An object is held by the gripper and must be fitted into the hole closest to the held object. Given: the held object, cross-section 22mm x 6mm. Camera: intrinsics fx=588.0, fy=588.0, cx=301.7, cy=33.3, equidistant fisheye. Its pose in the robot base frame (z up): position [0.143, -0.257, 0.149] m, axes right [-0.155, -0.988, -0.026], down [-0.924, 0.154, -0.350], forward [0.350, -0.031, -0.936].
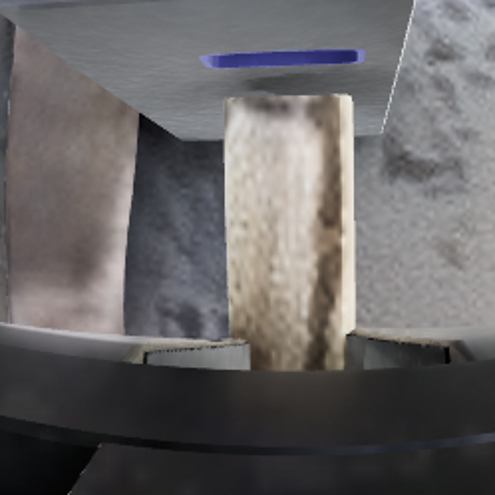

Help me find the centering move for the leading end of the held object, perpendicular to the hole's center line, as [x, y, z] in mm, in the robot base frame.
[0.0, -0.1, 8.4]
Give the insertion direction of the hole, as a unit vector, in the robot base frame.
[0.99, -0.14, 0.00]
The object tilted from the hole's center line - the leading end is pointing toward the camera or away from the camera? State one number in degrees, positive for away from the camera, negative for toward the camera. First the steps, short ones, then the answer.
If it were straight, the object would be seen about 76° from end-on
It's seen about 88° from end-on
Its rear end leans 88 - 76 = 12° away from the camera, so its leading end points toward the camera
=> -12
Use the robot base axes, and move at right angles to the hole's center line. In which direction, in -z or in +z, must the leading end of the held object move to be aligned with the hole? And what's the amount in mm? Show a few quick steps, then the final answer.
Move right ≈ -0.4 mm, along [-0.14, -0.99, -0.05]
Move away from the camera ≈ -8.4 mm, along [0.01, 0.05, -1.00]
z: -0.4 × -0.05 + -8.4 × -1.0 = 8.4 mm
=> +z, 8.4 mm
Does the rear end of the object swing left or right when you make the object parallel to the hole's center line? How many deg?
0°
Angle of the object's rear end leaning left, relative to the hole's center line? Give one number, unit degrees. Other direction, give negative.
0
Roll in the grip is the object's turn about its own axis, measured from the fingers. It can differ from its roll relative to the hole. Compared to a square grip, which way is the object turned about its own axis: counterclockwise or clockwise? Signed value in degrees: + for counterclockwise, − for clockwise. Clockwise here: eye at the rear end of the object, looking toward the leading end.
27
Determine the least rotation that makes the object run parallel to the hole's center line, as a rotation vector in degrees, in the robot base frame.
[2, 13, 0]
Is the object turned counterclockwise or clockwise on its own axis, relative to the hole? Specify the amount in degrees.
counterclockwise, 22°
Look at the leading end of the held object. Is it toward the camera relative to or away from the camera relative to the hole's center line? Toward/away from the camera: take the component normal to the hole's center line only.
away
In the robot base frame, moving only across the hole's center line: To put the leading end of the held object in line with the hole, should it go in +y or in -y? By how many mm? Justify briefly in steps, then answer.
Move right ≈ -0.4 mm, along [-0.14, -0.99, -0.05]
Move away from the camera ≈ -8.4 mm, along [0.01, 0.05, -1.00]
y: -0.4 × -0.99 + -8.4 × 0.05 = 0.0 mm
=> 0.0 mm
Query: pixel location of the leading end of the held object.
(284, 96)
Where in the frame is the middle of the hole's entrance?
(282, 58)
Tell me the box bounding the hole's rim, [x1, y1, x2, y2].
[206, 50, 357, 67]
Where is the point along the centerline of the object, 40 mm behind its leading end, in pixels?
(289, 330)
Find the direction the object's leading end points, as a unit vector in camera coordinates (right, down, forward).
[-0.02, -0.99, 0.14]
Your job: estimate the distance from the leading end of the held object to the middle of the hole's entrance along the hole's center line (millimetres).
3.8 mm
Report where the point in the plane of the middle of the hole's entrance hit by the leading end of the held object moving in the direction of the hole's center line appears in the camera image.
(284, 74)
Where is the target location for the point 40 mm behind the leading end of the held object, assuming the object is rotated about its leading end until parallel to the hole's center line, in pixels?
(287, 344)
